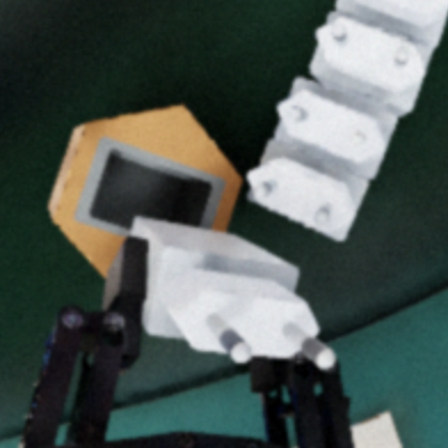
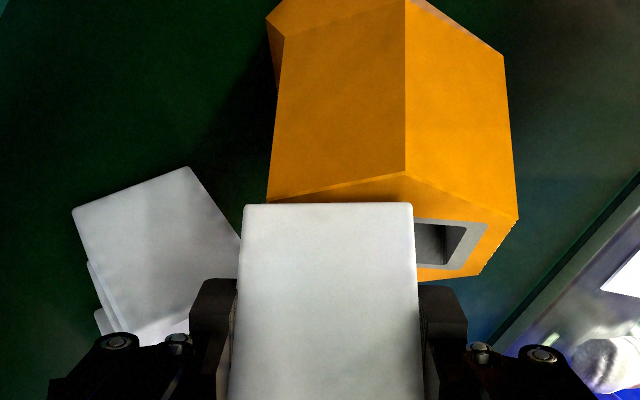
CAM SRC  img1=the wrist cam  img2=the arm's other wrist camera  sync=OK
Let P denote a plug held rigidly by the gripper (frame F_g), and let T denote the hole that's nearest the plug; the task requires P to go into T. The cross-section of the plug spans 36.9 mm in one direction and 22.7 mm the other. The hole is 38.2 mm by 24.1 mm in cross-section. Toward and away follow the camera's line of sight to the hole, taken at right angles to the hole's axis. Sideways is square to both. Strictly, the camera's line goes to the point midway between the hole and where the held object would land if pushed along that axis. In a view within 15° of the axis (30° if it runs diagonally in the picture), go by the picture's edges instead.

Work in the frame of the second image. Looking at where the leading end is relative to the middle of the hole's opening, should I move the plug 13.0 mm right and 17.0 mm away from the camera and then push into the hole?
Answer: Not yet. Swing the plug's tail end 2 degrees left and 2 degrees away from the camera, pivoting on its leading end. Roll it 7 degrees clockwise, as seen from its tail end. Then make that move, and guide it straight in.
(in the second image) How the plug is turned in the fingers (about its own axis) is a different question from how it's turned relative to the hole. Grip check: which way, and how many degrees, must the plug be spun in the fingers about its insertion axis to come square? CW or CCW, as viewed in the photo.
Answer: CW 4°
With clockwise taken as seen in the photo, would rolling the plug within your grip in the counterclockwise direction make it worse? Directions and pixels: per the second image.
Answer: Yes
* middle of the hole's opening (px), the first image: (152, 199)
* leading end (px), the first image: (180, 258)
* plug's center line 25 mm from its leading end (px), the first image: (200, 277)
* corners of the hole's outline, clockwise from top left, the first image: (111, 147), (213, 183), (191, 249), (88, 216)
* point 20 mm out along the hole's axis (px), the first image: (168, 205)
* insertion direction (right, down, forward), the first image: [-0.26, -0.01, 0.97]
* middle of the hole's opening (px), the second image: (382, 241)
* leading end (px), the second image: (329, 226)
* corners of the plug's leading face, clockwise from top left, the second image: (242, 202), (412, 199), (407, 247), (257, 249)
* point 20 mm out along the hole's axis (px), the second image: (381, 316)
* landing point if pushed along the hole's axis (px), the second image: (330, 208)
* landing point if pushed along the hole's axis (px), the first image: (176, 255)
